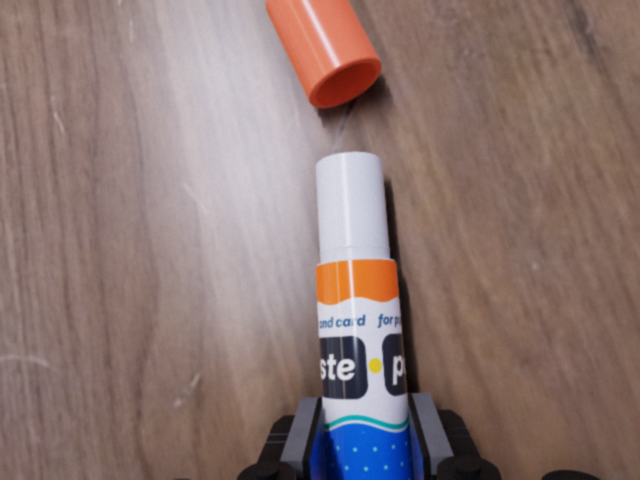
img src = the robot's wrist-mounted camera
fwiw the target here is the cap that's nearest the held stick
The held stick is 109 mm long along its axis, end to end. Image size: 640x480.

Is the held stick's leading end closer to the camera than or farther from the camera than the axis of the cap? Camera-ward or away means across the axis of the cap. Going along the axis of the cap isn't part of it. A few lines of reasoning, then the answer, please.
Leading end at (348, 164), cap at (345, 85)
Gap along the axis ≈ 22.8 mm
Pushed straight in, it lands at (318, 101)
Its miss has a component of 1.8 px farther from the camera
Scale that way ≈ 1.36 px/mm
Offset = 1.8 / 1.36 = 1.3 mm
So: farther
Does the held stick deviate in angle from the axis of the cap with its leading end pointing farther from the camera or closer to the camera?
farther
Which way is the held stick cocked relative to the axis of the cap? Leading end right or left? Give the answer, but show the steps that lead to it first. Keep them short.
Leading end at (348, 164)
50 mm back along its center line: (359, 327)
If it were straight, that would be at (420, 312)
The difference has a component of 59.8 px left
At about 3.42 px/mm, that's 59.8 / 3.42 = 17.5 mm
Its rear end leans asin(17.5 / 50) = 20° that way, so its leading end points right
So: right
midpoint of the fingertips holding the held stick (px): (367, 438)
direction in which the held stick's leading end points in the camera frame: [-0.05, -0.98, 0.20]
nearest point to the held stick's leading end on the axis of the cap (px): (377, 148)
